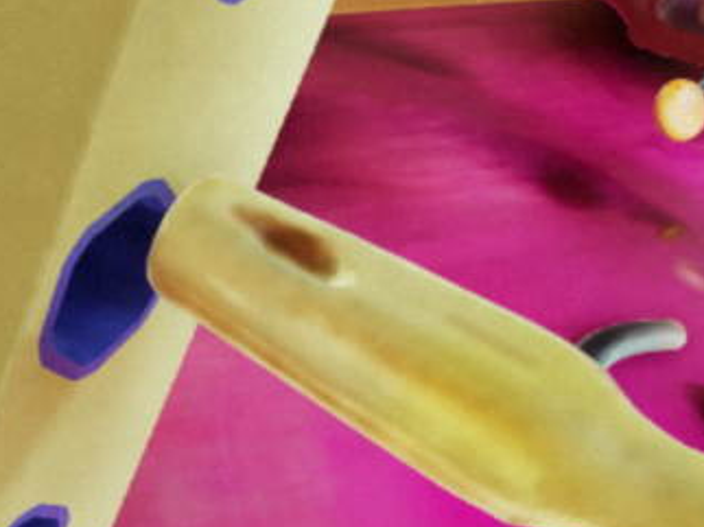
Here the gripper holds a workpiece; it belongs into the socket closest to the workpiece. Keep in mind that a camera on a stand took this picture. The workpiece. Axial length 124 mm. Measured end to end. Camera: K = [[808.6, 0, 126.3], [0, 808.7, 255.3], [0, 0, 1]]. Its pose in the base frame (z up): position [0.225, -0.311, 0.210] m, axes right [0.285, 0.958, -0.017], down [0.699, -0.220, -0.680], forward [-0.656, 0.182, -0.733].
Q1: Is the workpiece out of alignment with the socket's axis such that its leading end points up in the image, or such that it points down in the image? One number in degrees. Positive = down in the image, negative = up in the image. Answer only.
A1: -1
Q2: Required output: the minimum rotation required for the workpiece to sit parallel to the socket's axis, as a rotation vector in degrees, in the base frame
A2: [1, -2, 0]
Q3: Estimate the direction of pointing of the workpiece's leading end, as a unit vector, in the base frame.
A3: [-0.82, -0.57, 0.04]
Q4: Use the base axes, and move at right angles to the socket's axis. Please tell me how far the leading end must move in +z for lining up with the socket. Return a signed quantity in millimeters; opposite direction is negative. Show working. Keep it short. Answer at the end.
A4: Move down in the image ≈ 10.0 mm, along [0.46, -0.66, -0.59]
Move away from the camera ≈ 1.3 mm, along [-0.34, 0.49, -0.81]
z: 10.0 × -0.59 + 1.3 × -0.81 = -7.0 mm
=> -7.0
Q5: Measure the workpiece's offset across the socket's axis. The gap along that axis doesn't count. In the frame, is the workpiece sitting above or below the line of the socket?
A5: Above
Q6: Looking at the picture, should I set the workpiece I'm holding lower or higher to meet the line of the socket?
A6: lower
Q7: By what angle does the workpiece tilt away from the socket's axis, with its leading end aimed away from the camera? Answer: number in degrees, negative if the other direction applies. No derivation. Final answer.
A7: -2
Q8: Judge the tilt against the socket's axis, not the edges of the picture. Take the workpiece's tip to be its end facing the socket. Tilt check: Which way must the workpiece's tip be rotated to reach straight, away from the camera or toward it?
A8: The tip must be rotated 2° away from the camera.
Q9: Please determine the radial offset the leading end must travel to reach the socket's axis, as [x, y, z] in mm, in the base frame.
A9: [4.1, -6.0, -7.0]
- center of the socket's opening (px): (117, 283)
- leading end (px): (183, 231)
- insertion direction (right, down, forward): [-0.78, -0.45, 0.44]
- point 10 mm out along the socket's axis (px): (179, 320)
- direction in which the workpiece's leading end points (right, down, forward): [-0.78, -0.48, 0.40]
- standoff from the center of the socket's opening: 5.0 mm
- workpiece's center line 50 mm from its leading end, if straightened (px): (588, 450)
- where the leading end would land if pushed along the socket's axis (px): (151, 214)
